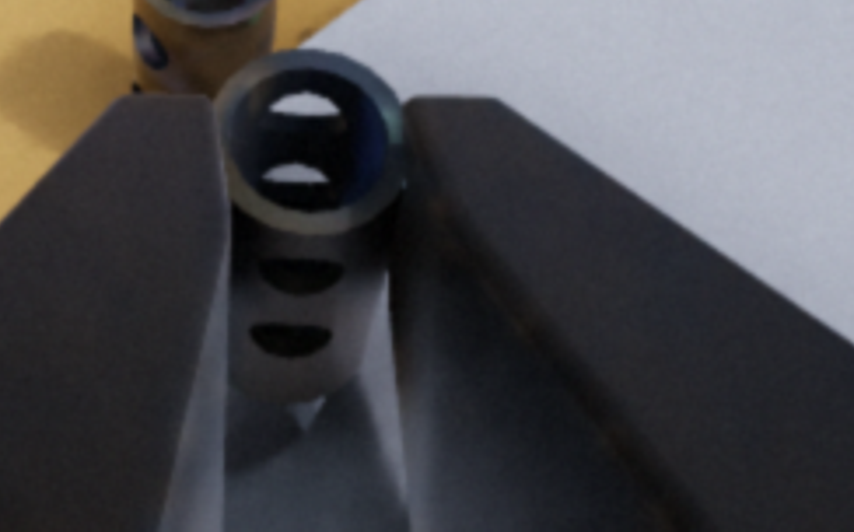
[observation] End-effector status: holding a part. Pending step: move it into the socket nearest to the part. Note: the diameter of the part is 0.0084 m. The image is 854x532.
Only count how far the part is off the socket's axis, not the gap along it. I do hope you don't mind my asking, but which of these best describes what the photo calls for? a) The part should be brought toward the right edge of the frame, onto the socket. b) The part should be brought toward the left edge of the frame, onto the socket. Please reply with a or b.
b
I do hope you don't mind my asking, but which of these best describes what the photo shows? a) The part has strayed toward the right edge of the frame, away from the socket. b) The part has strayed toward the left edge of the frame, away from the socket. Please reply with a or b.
a
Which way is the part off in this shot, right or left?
It's off to the right.
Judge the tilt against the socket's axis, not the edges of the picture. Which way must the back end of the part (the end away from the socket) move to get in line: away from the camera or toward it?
Away from the camera
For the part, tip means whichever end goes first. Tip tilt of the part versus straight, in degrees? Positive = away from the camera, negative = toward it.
+7°
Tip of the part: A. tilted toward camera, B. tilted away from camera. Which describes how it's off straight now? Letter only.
B
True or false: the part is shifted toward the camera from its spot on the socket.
False
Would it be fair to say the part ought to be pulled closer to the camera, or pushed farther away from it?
pulled
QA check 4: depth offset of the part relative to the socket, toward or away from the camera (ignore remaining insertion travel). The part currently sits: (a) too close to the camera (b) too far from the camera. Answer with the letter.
b
